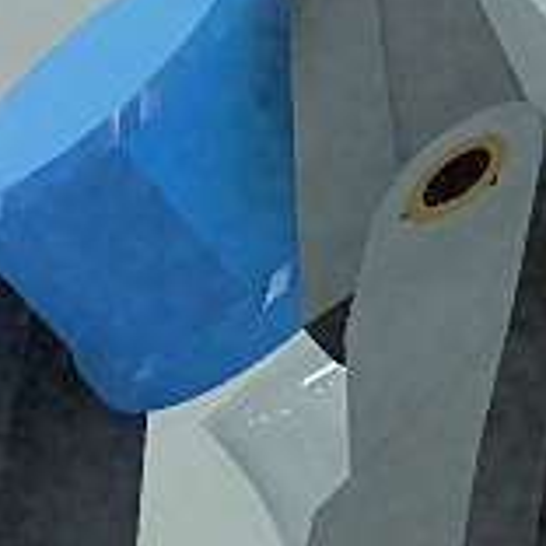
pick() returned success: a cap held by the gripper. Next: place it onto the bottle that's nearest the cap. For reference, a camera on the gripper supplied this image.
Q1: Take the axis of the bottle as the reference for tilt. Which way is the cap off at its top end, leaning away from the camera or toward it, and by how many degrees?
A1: Toward the camera, 9°
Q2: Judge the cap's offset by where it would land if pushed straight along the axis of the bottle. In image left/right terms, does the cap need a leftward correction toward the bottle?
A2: No
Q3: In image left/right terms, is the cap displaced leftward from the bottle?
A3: Yes
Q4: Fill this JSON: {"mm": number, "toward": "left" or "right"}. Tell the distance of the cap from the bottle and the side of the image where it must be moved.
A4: {"mm": 1, "toward": "right"}
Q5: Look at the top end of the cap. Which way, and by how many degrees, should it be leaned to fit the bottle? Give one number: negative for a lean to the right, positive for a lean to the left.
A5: -3°
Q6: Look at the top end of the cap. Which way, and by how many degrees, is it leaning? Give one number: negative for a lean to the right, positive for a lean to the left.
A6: +3°
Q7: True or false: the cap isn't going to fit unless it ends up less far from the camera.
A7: False
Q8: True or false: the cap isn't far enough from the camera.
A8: True
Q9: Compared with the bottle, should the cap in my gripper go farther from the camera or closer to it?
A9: It should go farther from the camera.
